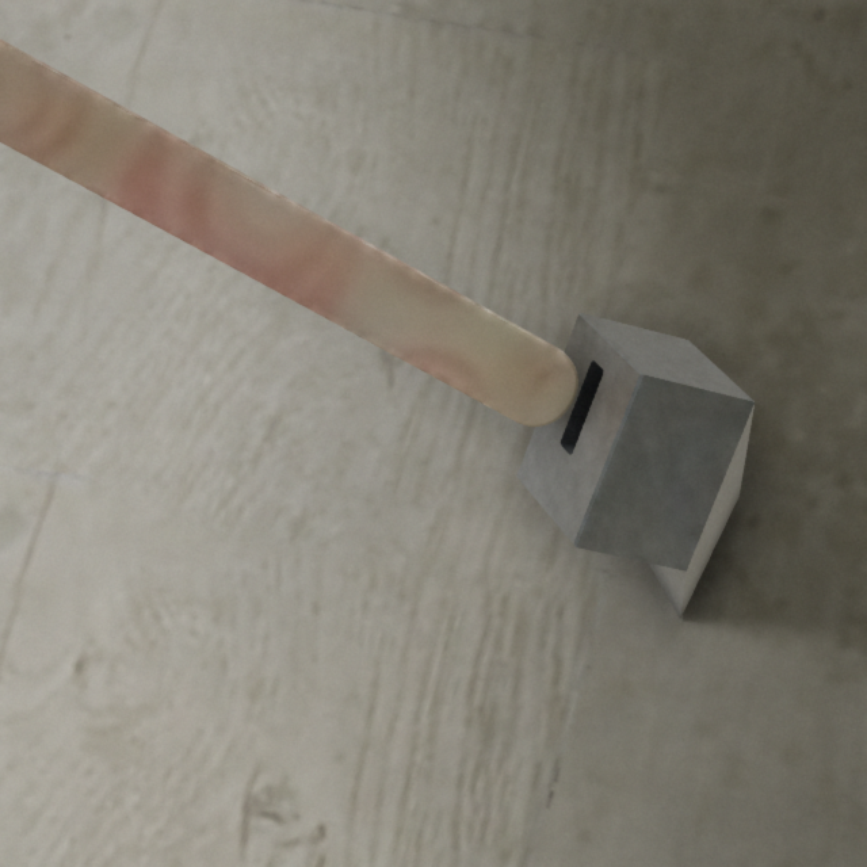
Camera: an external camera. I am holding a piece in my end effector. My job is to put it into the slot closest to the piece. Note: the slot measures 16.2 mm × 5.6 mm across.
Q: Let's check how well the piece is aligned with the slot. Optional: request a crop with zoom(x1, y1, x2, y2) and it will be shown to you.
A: zoom(340, 150, 700, 510)
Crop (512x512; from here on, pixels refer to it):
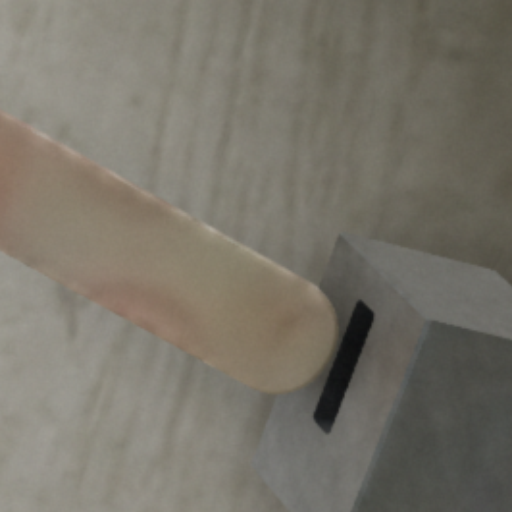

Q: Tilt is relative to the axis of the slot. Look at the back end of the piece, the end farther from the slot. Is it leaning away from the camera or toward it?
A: Away
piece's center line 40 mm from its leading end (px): (45, 205)
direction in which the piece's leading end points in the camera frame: [0.83, 0.45, 0.32]

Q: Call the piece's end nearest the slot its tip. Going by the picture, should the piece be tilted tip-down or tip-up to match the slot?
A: tip-up
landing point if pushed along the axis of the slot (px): (344, 364)
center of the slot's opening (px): (343, 367)
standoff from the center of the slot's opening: 2.7 mm

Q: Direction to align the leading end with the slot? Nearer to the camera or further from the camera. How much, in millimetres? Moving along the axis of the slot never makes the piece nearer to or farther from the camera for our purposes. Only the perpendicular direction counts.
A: further, 0.1 mm
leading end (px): (325, 359)
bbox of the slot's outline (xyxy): [312, 297, 375, 436]
